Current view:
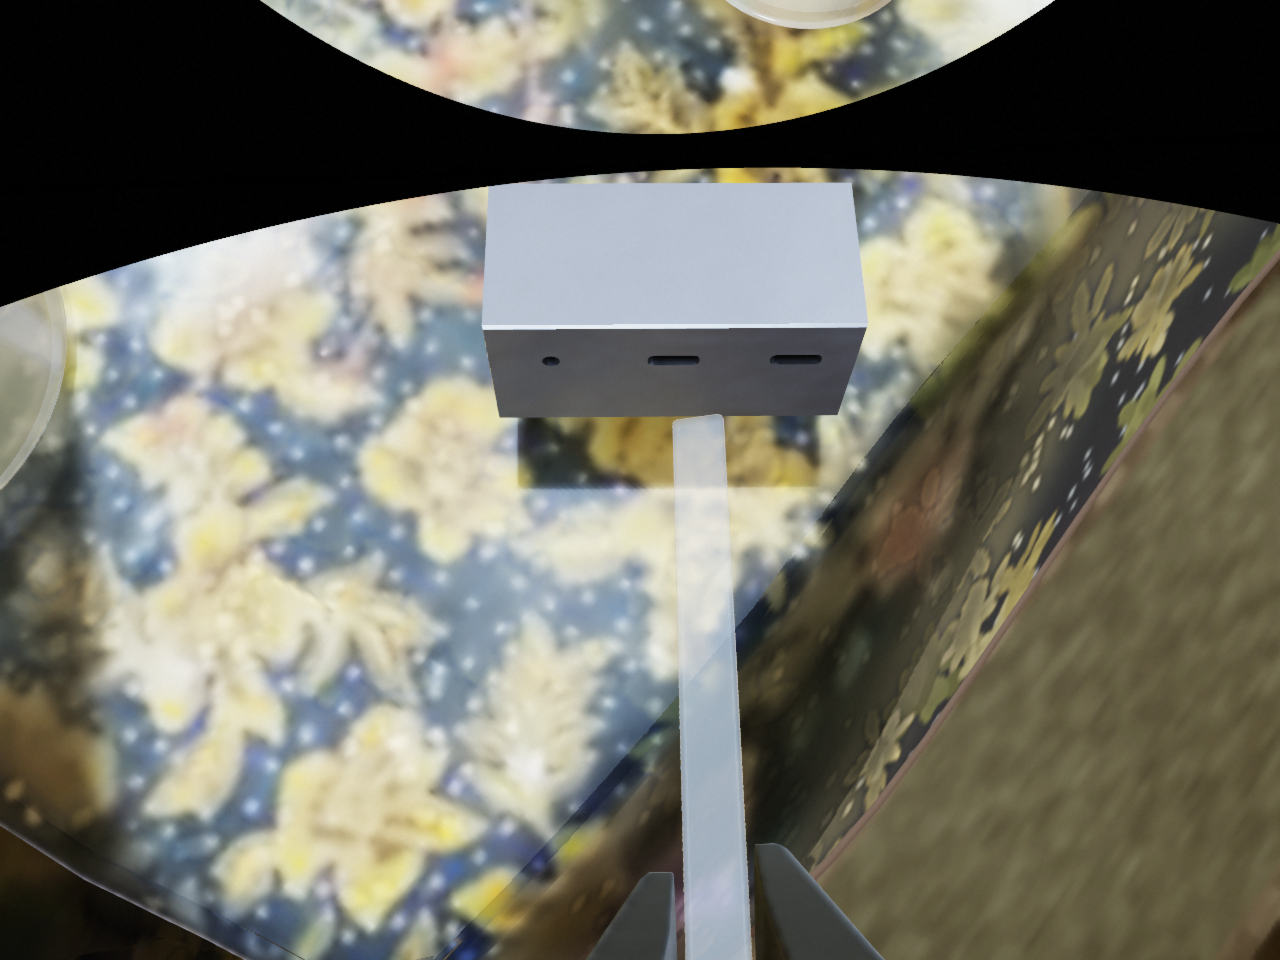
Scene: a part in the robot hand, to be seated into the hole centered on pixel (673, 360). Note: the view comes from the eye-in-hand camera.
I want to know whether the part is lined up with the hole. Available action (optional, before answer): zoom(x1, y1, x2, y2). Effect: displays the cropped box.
zoom(490, 250, 890, 650)
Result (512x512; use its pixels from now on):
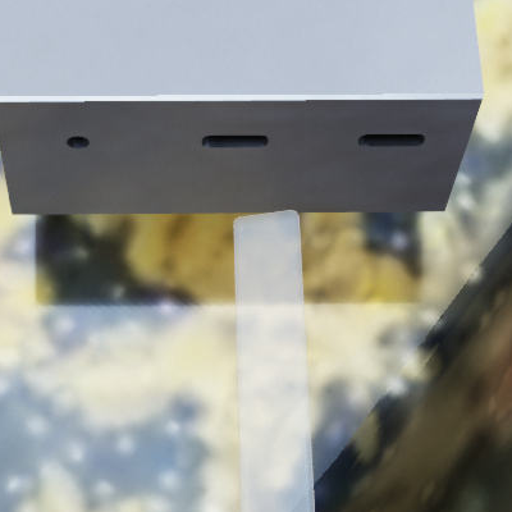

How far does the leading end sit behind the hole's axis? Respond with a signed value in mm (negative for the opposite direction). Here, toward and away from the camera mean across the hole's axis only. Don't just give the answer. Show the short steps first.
Leading end at (266, 215), hole at (235, 141)
Gap along the axis ≈ 14.3 mm
Pushed straight in, it lands at (261, 101)
Its miss has a component of 38.6 px toward the viewer
Scale that way ≈ 4.78 px/mm
Offset = 38.6 / 4.78 = 8.1 mm
Final answer: -8.1

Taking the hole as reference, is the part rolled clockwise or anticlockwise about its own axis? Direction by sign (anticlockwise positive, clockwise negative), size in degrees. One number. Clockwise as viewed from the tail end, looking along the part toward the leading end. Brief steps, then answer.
Across its leading end, its midline runs from (233, 220) to (298, 211)
Matched to the hole, that would run from (233, 215) to (299, 215)
So it's rolled about 14° anticlockwise
Final answer: 14

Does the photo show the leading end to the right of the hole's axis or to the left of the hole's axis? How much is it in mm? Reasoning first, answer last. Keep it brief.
Leading end at (266, 215), hole at (235, 141)
Gap along the axis ≈ 14.3 mm
Pushed straight in, it lands at (261, 101)
Its miss has a component of 27.6 px to the right
Scale that way ≈ 8.91 px/mm
Offset = 27.6 / 8.91 = 3.1 mm
Final answer: right, 3.1 mm

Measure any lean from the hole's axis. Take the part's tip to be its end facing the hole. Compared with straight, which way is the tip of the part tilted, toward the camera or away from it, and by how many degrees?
Away from the camera, 6°

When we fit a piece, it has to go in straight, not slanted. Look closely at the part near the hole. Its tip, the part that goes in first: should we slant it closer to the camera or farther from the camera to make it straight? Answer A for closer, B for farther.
A
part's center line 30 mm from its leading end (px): (276, 473)
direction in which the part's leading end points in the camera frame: [-0.01, -0.85, 0.53]
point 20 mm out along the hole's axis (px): (240, 298)
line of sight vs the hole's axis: 58°
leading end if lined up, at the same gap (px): (238, 252)
